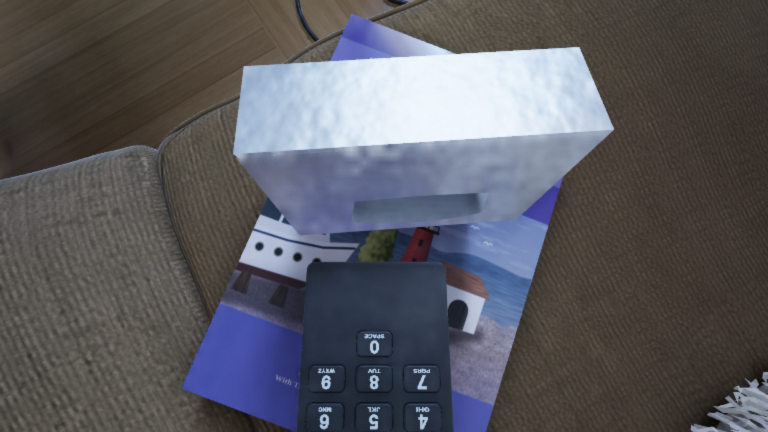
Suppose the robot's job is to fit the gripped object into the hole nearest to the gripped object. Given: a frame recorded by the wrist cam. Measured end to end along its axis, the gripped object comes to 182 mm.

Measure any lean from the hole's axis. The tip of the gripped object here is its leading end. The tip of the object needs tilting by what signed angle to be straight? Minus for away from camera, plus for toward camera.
-6°
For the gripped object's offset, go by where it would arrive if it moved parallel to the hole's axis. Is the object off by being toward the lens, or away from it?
Away from the lens, 1.6 mm.
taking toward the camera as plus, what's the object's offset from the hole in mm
-1.6 mm
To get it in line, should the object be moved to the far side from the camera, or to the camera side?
To the camera side, 1.6 mm.
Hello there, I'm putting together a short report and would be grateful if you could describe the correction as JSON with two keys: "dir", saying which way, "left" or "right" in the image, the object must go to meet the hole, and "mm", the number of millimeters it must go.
{"dir": "right", "mm": 16.4}
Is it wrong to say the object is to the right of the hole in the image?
Yes
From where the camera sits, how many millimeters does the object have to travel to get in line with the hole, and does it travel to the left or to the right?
16.4 mm, to the right
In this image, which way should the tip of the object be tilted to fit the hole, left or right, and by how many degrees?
Left, 5 degrees
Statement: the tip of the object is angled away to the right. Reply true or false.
true
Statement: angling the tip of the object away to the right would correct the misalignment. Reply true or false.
false
